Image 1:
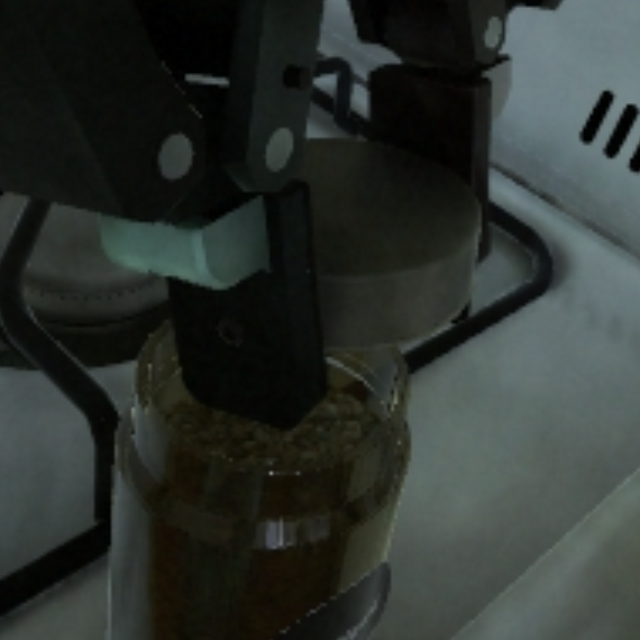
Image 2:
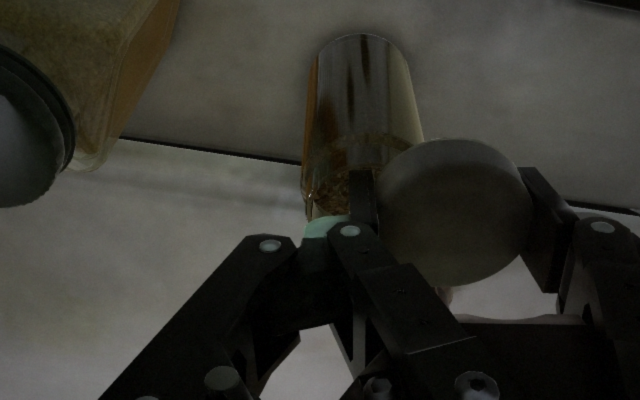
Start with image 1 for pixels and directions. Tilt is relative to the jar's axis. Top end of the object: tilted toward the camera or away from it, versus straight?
Away
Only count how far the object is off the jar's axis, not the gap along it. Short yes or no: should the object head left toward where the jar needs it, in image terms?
Yes
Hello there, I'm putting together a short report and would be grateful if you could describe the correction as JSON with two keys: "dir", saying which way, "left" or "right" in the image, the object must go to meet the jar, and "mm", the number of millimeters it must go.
{"dir": "left", "mm": 6.6}
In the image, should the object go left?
Yes
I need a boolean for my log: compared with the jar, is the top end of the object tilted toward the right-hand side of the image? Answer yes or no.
no
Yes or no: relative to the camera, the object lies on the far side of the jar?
Yes
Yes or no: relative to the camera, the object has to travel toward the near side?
Yes
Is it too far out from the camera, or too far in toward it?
Too far out from the camera, 22.6 mm.
